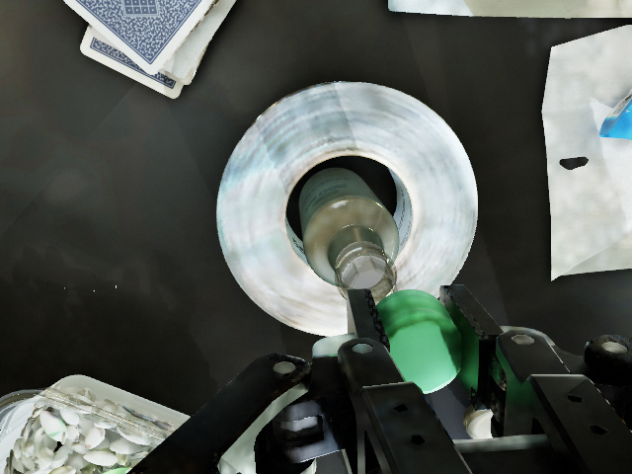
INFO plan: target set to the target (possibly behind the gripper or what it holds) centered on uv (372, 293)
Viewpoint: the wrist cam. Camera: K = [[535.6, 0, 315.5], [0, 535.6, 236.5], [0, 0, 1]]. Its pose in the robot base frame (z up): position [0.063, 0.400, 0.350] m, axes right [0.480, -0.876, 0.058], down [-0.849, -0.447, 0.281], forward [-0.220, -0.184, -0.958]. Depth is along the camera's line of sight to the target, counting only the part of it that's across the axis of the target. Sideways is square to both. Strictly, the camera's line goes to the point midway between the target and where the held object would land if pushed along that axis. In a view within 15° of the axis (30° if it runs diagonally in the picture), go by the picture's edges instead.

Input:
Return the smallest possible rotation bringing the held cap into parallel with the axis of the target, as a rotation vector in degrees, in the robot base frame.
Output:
[-1, 3, 0]

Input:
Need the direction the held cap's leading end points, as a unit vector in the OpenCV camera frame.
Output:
[-0.05, -0.33, 0.94]

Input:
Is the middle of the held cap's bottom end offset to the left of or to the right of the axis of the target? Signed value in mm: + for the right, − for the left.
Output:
6.2

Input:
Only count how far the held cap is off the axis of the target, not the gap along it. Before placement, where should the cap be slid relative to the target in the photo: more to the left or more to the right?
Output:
It should be slid more to the left.

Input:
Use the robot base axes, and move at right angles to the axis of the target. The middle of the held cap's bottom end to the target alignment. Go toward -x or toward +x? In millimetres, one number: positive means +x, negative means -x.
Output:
-6.6

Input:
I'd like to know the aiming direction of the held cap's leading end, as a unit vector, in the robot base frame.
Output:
[0.05, 0.02, -1.00]

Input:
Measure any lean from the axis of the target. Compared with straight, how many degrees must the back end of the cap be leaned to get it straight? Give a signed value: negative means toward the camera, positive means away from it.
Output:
-3°

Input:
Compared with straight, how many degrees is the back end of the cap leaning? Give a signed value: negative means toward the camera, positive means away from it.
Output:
+3°

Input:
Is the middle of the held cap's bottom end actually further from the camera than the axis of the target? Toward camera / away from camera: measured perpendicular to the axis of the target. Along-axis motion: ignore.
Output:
no

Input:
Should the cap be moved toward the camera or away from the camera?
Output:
away from the camera

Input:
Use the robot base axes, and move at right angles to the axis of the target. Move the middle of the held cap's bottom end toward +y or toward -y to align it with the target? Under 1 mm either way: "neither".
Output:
+y

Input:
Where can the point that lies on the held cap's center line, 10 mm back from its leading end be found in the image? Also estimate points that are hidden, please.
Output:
x=414, y=342
